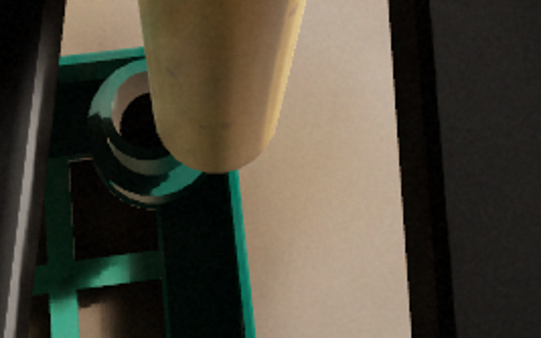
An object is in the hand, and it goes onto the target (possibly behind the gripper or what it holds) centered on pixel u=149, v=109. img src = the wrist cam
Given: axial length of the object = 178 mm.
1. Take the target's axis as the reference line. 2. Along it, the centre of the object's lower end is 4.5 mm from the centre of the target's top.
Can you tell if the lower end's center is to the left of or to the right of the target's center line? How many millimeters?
right, 11 mm
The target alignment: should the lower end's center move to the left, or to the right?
left
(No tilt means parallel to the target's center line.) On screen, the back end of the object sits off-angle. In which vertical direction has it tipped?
Up
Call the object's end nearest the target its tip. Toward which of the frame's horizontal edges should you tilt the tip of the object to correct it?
Toward the top edge
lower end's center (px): x=216, y=108
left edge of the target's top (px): x=99, y=108
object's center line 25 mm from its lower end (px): x=218, y=68
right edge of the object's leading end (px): x=279, y=108
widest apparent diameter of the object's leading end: 128 px
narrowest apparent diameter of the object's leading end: 125 px
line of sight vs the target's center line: 7.4°
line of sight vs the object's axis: 12.3°
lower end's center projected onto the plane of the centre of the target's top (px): x=216, y=111
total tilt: 5.1°
